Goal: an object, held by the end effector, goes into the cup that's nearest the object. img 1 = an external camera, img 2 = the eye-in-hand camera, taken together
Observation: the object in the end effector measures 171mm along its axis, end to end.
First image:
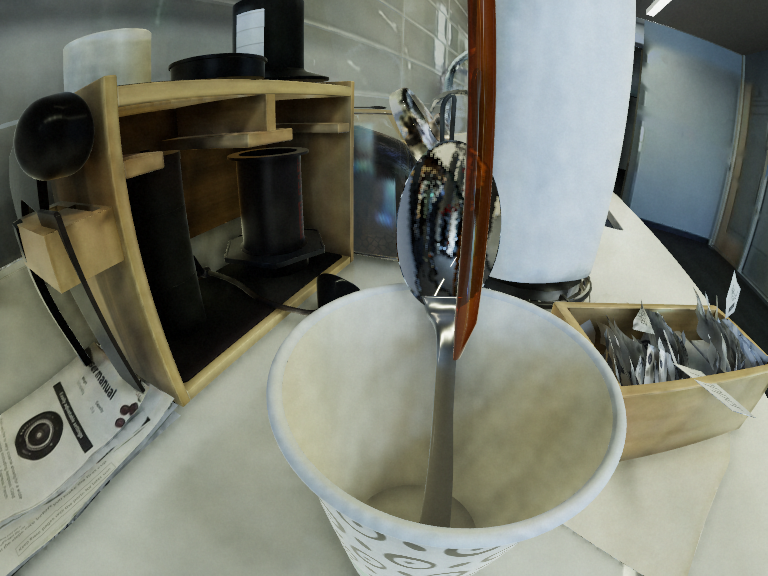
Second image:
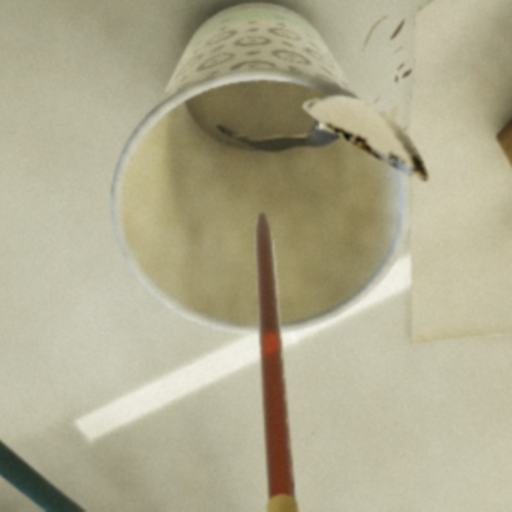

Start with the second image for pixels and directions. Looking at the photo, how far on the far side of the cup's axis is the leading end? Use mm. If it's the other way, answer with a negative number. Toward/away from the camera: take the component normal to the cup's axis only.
-0.1
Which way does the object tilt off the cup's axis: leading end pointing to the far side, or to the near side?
Far side
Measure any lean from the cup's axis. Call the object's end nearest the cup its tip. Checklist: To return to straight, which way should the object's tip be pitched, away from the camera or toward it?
The tip should be pitched 4° toward the camera.
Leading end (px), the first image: x=457, y=358
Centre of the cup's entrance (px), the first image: x=455, y=365
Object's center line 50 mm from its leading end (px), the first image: x=475, y=135
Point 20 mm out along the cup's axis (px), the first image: x=469, y=292
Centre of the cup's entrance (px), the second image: x=260, y=212
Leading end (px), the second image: x=261, y=215
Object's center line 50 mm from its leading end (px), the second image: x=267, y=299
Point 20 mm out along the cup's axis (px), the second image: x=262, y=247
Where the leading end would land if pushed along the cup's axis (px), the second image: x=261, y=212
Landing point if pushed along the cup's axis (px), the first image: x=456, y=364
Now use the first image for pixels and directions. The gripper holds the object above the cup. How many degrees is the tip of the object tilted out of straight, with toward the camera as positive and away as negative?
+3°
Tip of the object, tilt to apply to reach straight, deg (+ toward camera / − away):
-3°
